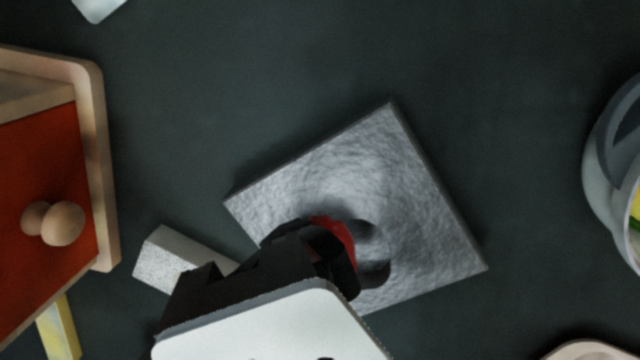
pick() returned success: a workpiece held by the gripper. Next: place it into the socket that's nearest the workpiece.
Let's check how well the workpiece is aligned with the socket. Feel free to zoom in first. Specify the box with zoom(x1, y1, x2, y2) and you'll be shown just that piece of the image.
zoom(190, 90, 460, 360)
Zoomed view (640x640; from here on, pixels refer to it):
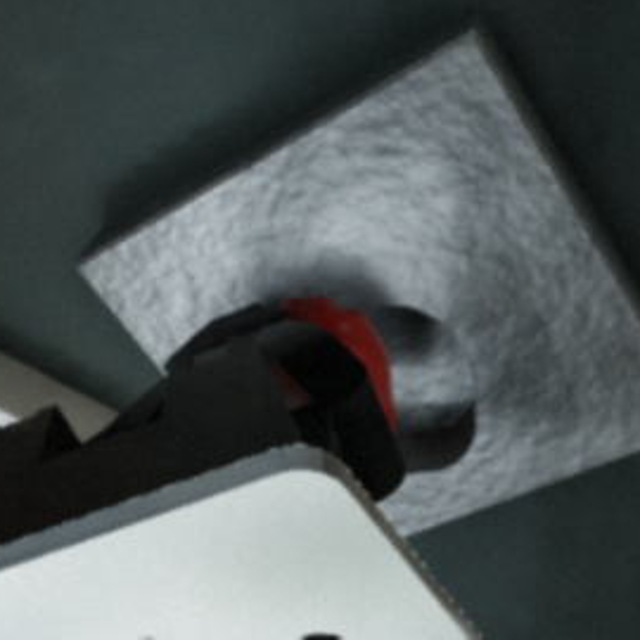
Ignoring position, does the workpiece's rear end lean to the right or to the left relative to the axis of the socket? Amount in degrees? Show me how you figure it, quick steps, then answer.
Leading end at [291, 390]
10 mm back along its center line: [289, 416]
If it were straight, that would be at [284, 416]
The difference has a component of 5.5 px to the right
At about 4.3 px/mm, that's 5.5 / 4.3 = 1.3 mm
Its rear end leans asin(1.3 / 10) = 7° that way, so its leading end points to the left
So: right, 7°
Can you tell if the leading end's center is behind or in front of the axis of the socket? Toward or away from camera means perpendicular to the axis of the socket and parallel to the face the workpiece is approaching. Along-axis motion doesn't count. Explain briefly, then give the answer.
Leading end at [291, 390], socket at [373, 397]
Gap along the axis ≈ 9.8 mm
Pushed straight in, it lands at [297, 366]
Its miss has a component of 13.5 px toward the viewer
Scale that way ≈ 3.21 px/mm
Offset = 13.5 / 3.21 = 4.2 mm
So: in front
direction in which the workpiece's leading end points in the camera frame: [0.02, -0.44, 0.90]
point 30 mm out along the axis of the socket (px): [362, 479]
